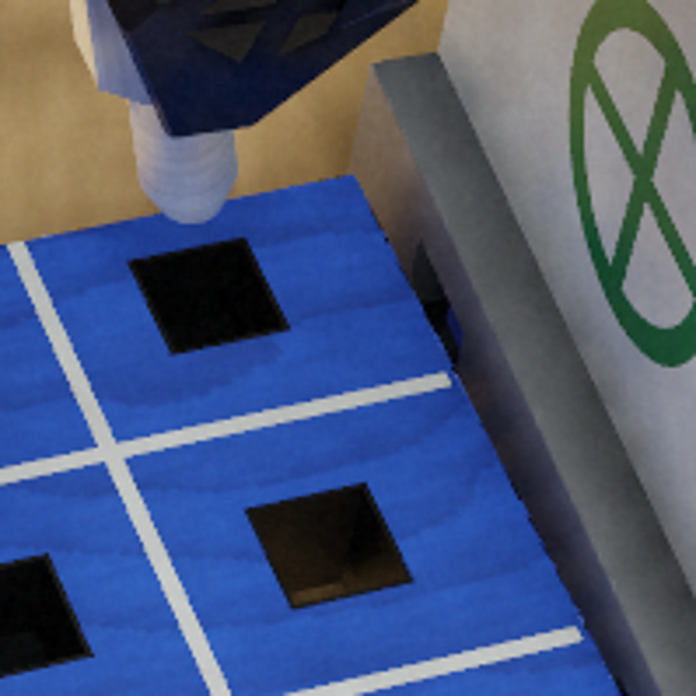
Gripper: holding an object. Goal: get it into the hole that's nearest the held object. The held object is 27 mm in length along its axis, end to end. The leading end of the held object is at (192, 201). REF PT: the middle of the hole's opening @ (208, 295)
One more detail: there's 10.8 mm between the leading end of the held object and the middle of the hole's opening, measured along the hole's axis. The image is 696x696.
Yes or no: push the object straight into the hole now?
No. Swing the object's rear end 11.2° right and 4.2° away from the camera, pivoting on its leading end. Shift the object 2.1 mm right and 1.9 mm away from the camera. Then guide it straight in.
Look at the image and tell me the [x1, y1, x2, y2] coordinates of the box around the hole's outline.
[133, 241, 284, 350]
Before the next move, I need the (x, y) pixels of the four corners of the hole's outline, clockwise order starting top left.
(133, 263), (242, 241), (284, 327), (174, 350)
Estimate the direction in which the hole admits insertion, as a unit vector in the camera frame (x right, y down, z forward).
[-0.13, 0.63, 0.77]
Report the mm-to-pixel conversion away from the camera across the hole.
11.2
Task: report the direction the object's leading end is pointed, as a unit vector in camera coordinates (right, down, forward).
[0.07, 0.59, 0.80]
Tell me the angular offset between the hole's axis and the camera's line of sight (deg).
41.8
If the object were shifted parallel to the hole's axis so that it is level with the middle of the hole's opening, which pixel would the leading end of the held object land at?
(172, 310)
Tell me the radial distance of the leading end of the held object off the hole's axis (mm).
2.9
